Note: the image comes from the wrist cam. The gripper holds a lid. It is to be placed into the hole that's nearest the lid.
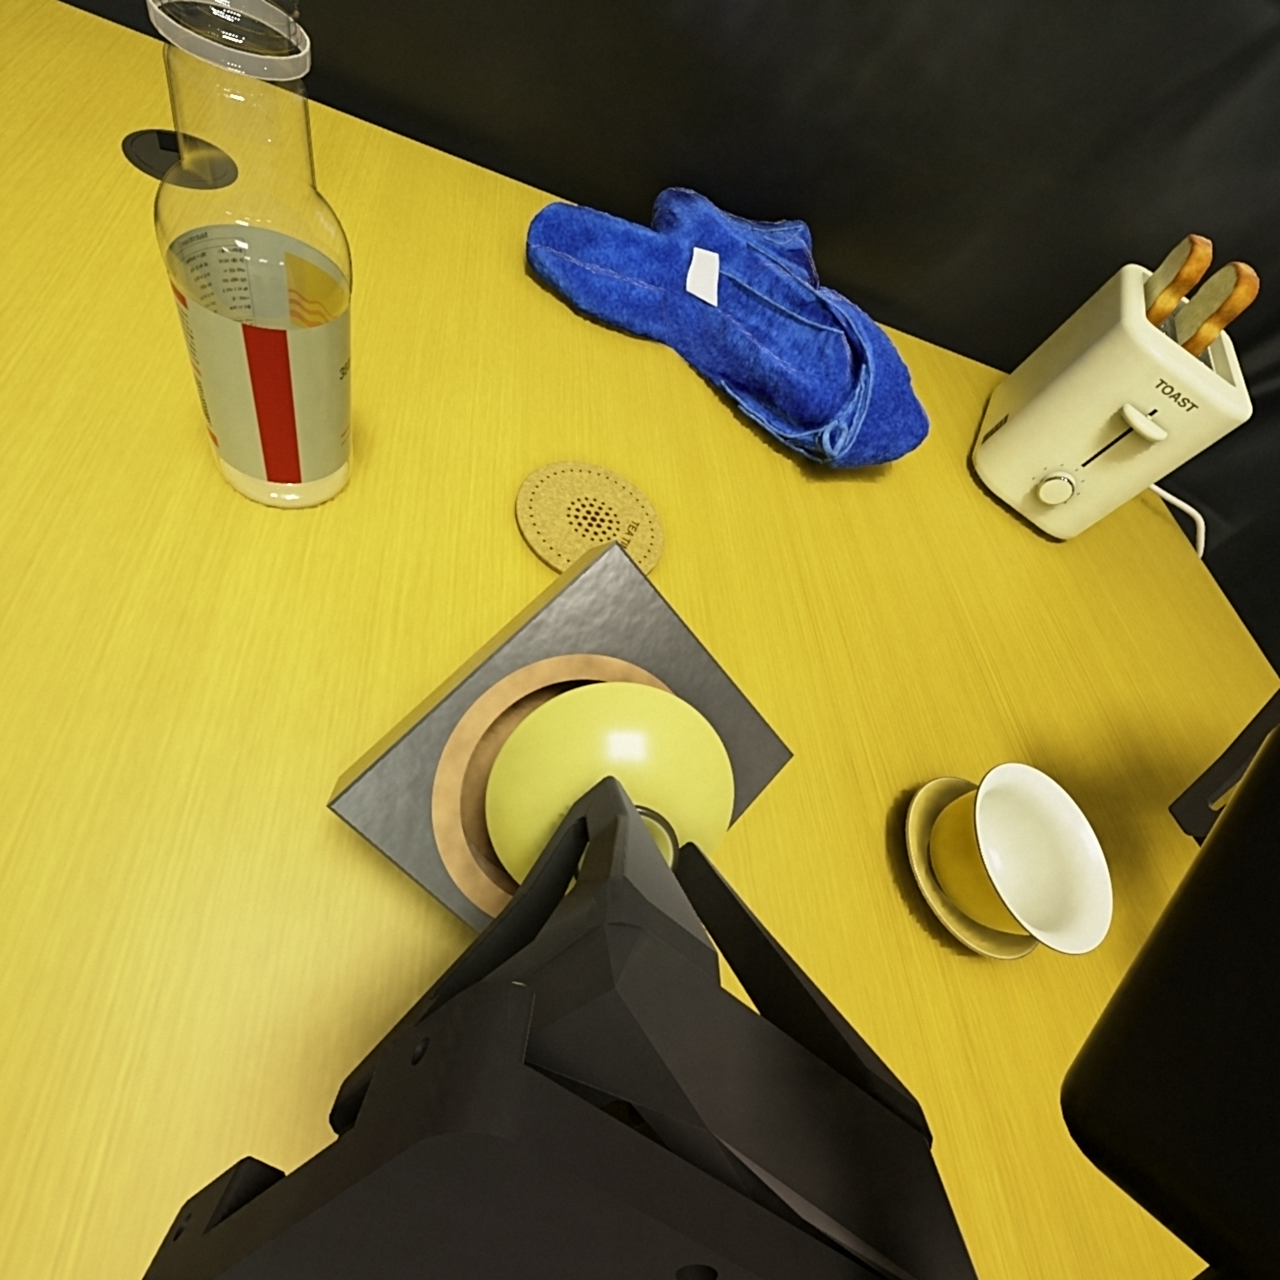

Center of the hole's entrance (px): (579, 794)
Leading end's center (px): (612, 801)
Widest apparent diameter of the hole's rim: 238 px
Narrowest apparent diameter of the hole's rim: 214 px
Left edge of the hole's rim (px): (459, 807)
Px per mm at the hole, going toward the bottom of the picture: 2.9
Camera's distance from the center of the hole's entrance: 21.2 cm
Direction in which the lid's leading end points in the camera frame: [-0.15, -0.19, 0.97]
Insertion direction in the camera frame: [-0.35, -0.05, 0.94]
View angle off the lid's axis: 26 degrees
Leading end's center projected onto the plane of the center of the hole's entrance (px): (594, 783)

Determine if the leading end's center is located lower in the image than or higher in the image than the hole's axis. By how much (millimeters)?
Higher, 3.2 mm

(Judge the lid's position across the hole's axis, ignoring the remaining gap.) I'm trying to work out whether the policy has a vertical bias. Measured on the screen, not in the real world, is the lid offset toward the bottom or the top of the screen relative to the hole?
Top

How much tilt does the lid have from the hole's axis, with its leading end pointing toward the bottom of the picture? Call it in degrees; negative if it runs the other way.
-8

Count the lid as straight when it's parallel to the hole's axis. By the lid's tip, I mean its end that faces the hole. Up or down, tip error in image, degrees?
Up 8°

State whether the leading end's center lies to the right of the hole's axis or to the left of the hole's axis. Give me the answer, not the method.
Right

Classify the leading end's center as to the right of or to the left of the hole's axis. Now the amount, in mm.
Right, 5.1 mm

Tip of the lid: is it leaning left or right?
Right.

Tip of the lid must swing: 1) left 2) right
1
